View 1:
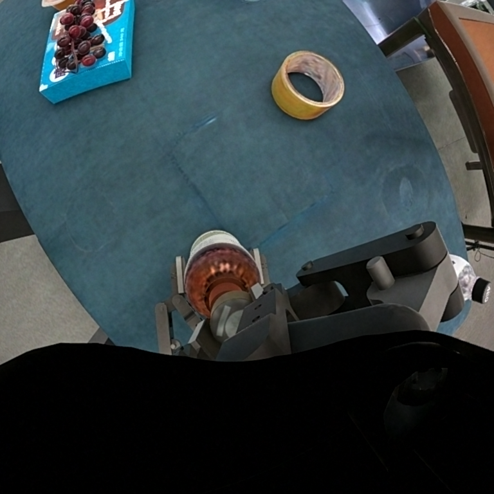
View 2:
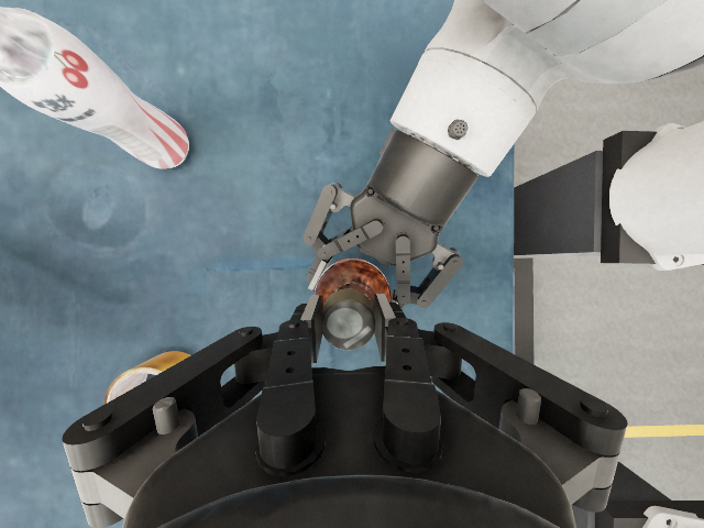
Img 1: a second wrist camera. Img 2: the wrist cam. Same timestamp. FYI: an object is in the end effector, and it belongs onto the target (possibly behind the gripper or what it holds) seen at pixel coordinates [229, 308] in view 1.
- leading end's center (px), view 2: [348, 313]
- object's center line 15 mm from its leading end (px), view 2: [348, 323]
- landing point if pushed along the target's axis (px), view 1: [234, 305]
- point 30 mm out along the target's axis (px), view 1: [234, 330]
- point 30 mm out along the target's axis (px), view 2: [355, 318]
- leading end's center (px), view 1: [237, 315]

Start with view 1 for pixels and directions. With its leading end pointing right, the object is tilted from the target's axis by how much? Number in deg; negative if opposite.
4.4

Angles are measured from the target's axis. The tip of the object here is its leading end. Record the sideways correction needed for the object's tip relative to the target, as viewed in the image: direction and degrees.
Left, 4.4°

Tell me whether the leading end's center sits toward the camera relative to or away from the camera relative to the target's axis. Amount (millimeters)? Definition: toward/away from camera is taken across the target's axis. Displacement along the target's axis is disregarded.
toward, 1.1 mm

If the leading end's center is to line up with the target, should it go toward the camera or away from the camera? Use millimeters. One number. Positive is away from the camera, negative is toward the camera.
1.1
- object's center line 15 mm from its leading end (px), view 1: [237, 323]

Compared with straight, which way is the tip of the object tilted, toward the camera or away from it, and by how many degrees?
Away from the camera, 10.3°

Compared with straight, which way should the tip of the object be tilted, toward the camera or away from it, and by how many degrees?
Toward the camera, 10.3°
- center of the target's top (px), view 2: [353, 309]

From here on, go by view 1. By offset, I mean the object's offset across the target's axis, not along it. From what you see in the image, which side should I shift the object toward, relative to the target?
The left

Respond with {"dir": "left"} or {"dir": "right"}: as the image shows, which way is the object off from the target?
{"dir": "right"}
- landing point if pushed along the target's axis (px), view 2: [348, 308]
